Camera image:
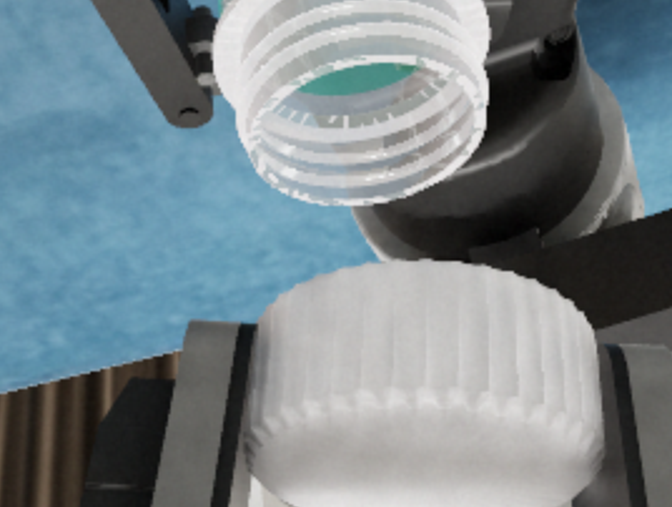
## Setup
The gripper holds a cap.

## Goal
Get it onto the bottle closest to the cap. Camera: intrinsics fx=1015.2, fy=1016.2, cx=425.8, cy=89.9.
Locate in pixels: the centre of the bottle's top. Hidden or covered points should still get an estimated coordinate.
(369, 137)
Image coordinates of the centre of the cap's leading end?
(423, 345)
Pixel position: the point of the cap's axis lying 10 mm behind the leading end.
(422, 436)
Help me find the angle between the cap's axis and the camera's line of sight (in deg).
64°
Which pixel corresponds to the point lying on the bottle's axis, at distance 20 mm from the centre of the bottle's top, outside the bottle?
(396, 274)
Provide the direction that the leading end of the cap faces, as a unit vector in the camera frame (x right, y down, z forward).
[0.01, -0.76, 0.65]
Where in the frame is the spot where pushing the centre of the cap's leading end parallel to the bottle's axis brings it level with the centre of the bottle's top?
(381, 136)
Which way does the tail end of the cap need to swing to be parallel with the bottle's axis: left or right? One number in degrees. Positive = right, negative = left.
+12
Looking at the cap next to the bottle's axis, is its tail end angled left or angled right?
Left
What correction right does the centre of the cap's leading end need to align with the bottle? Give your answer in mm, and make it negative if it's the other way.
-1
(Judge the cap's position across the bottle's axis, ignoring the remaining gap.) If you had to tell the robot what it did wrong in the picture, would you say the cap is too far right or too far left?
I'd say it's too far right.
